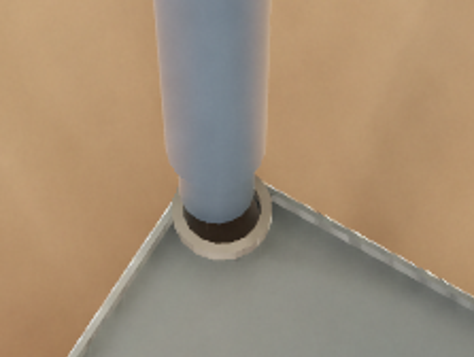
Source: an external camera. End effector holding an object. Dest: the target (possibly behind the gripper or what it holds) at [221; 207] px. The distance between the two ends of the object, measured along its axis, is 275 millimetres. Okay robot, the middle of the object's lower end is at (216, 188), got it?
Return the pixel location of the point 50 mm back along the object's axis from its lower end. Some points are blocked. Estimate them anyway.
(213, 49)
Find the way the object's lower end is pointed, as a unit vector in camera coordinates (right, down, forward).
[0.10, 0.38, 0.92]
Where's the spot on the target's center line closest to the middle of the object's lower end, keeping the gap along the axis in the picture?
(221, 206)
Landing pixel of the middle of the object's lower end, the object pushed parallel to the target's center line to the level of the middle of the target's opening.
(216, 190)
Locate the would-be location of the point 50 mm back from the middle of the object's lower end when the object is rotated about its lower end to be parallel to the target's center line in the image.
(210, 50)
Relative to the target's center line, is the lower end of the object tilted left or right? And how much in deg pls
Left, 0.6 deg
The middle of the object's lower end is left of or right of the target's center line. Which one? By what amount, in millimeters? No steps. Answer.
Left, 1 mm
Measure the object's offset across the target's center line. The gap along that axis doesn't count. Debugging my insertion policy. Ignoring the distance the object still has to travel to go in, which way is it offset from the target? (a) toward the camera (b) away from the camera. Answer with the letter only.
b
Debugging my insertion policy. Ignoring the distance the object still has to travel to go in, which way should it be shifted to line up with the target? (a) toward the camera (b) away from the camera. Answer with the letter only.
a
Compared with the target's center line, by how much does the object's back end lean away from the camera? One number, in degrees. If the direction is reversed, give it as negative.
+0.3
